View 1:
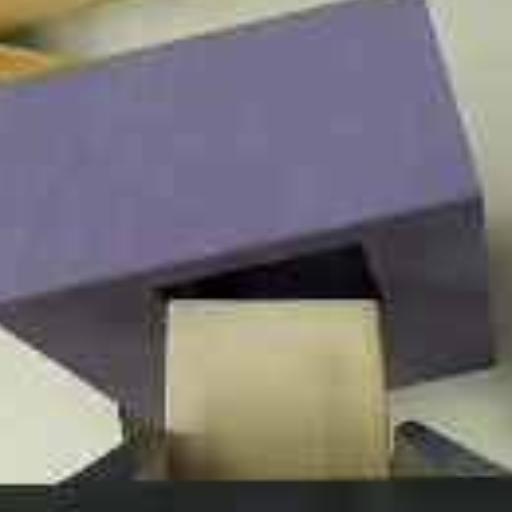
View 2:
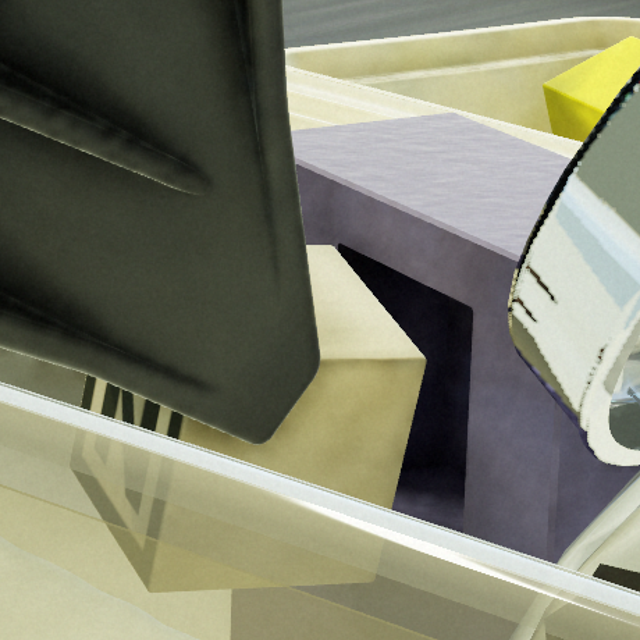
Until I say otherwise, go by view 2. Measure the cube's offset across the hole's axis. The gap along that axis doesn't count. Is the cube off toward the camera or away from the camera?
away from the camera
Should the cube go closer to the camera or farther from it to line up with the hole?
Closer
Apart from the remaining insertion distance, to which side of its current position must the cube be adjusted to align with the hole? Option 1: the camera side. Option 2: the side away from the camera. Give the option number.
1
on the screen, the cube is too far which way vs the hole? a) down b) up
a
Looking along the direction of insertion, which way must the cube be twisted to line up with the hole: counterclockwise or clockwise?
counterclockwise
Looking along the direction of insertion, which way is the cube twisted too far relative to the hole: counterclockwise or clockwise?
clockwise
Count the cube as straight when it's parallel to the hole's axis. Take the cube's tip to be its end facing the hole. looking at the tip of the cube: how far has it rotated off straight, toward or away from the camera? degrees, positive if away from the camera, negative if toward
-5°
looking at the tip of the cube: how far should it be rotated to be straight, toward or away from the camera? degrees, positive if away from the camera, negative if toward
+5°
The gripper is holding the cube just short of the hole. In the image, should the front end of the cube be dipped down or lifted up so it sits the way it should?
up
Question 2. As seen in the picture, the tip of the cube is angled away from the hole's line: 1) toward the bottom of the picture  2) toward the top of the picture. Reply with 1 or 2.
1
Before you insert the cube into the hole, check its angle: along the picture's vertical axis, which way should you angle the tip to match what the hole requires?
Up
